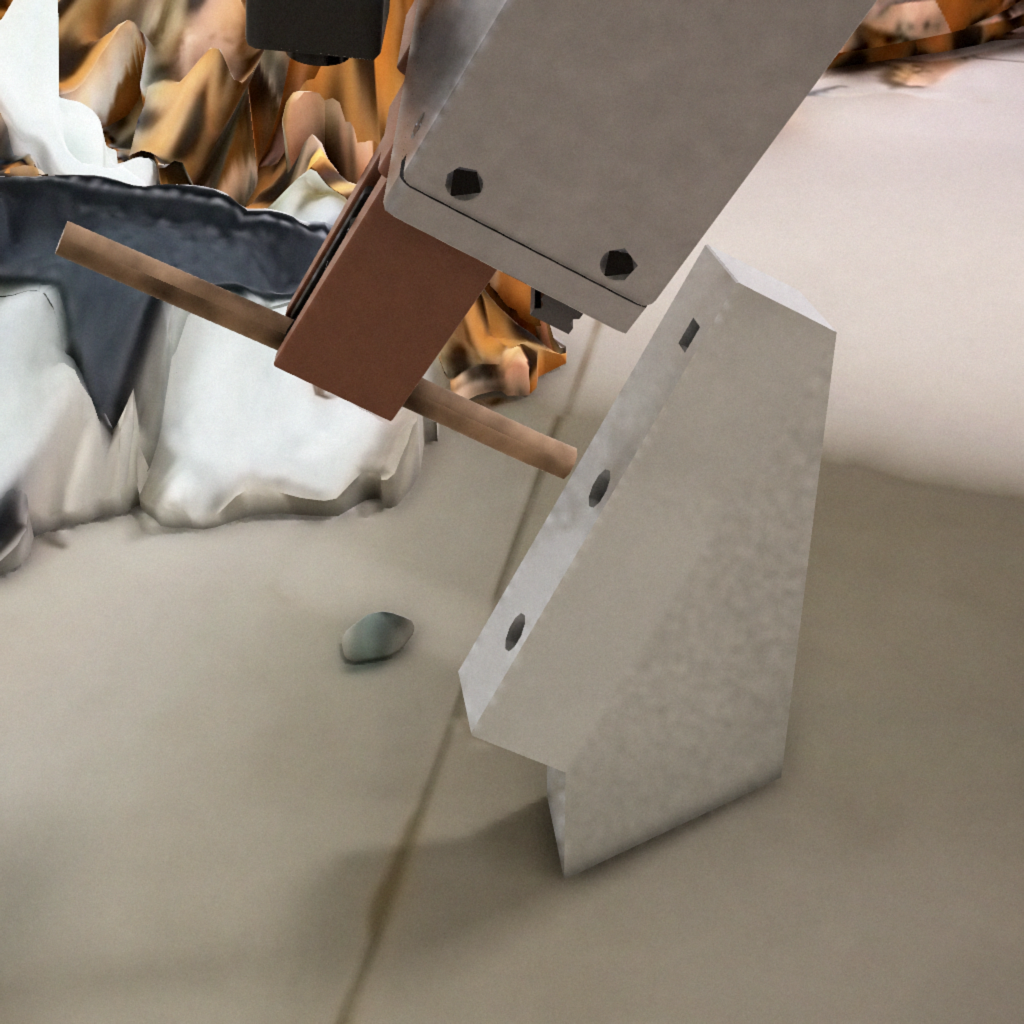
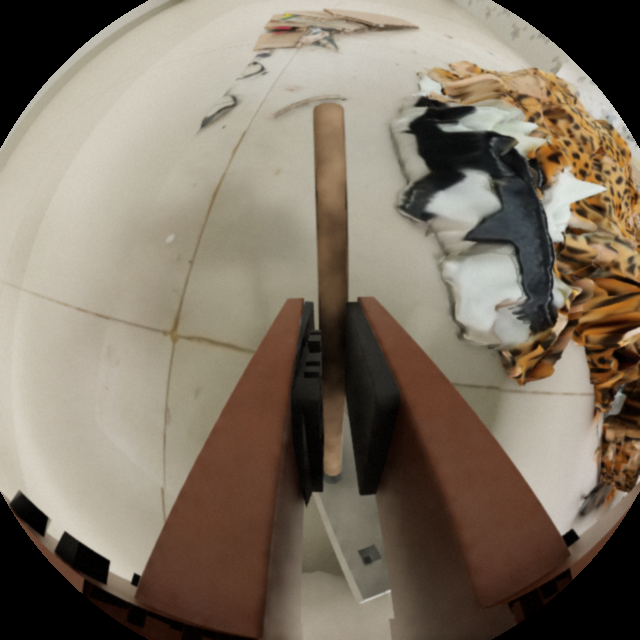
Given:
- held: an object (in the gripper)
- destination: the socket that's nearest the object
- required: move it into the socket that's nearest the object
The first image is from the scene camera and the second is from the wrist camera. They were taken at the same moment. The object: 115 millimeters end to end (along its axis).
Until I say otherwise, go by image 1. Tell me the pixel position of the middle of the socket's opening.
[599, 488]

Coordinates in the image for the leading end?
[569, 463]

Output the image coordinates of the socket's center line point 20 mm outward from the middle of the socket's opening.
[519, 451]

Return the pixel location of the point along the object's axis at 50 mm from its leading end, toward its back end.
[358, 370]

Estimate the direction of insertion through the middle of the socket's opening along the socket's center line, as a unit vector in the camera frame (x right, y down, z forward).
[0.87, 0.38, 0.30]

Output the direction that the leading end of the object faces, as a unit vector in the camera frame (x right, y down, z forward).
[0.88, 0.38, 0.28]

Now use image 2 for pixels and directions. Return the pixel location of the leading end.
[332, 468]

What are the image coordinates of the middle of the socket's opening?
[332, 475]

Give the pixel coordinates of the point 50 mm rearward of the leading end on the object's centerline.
[332, 360]

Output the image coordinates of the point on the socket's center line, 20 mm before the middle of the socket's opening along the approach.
[332, 447]

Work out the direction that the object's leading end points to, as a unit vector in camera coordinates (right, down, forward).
[0.03, 0.93, 0.36]

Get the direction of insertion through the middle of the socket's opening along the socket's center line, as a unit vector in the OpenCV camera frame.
[0.05, 0.93, 0.38]

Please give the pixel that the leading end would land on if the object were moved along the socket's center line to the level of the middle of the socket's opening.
[332, 480]

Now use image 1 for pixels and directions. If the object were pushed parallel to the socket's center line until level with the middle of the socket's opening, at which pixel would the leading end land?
[605, 480]

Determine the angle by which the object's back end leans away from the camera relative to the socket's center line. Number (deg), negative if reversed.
1

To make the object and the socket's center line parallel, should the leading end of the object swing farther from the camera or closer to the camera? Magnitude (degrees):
farther, 1°

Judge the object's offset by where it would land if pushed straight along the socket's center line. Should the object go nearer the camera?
No

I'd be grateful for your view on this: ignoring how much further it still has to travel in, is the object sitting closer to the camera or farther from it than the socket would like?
closer

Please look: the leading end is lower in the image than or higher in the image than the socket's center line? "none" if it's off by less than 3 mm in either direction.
none

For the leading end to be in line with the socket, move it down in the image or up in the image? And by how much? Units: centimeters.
down, 0.21 cm

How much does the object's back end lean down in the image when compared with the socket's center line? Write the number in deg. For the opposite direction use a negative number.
1
